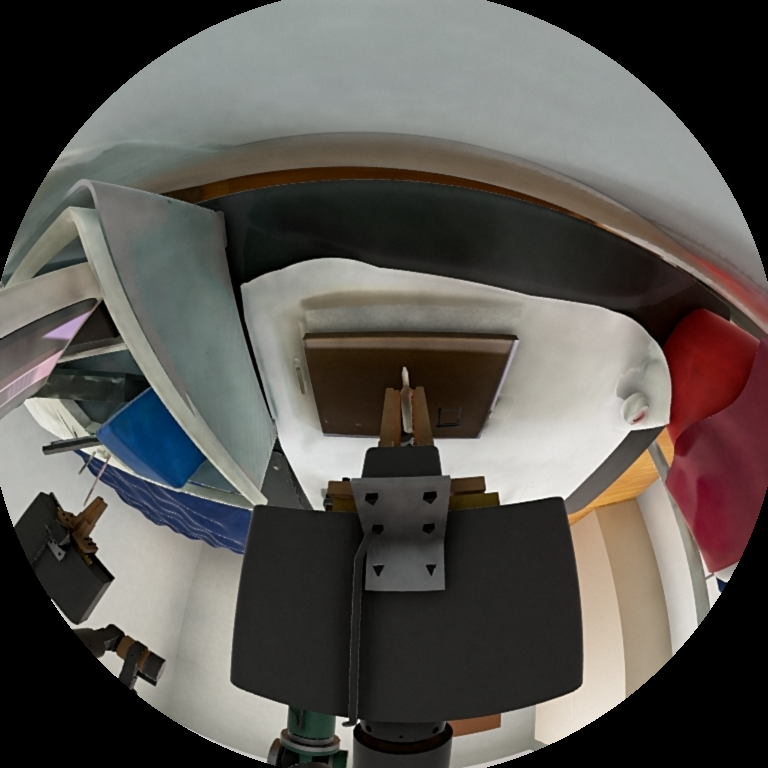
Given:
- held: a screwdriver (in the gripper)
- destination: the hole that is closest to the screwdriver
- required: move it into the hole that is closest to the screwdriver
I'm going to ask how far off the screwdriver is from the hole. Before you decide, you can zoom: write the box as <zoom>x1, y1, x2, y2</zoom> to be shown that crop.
<zoom>360, 380, 460, 480</zoom>
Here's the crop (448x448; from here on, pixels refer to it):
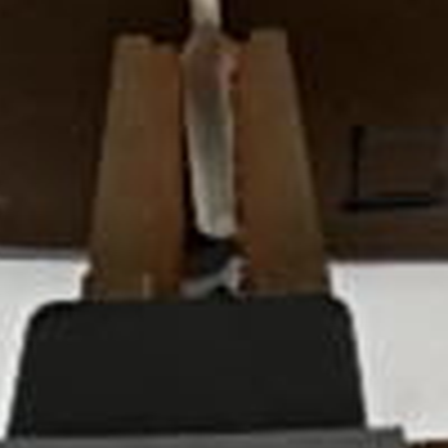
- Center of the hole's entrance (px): (189, 241)
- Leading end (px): (224, 225)
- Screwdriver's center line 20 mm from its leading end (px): (217, 143)
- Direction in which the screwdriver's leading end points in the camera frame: [0.12, 0.69, 0.71]
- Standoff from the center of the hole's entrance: 11 mm
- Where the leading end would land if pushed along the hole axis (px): (226, 269)
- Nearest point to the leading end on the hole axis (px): (185, 196)
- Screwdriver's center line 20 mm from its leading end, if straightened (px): (218, 134)
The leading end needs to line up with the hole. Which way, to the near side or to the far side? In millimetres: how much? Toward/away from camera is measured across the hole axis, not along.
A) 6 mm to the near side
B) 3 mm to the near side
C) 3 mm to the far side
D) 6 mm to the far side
D
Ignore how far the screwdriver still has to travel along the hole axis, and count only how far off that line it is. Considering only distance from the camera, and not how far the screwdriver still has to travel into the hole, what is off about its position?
It is too close to the camera
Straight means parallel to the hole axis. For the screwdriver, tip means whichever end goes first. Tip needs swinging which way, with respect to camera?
Toward the camera.
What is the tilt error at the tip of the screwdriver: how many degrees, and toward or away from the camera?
5° away from the camera
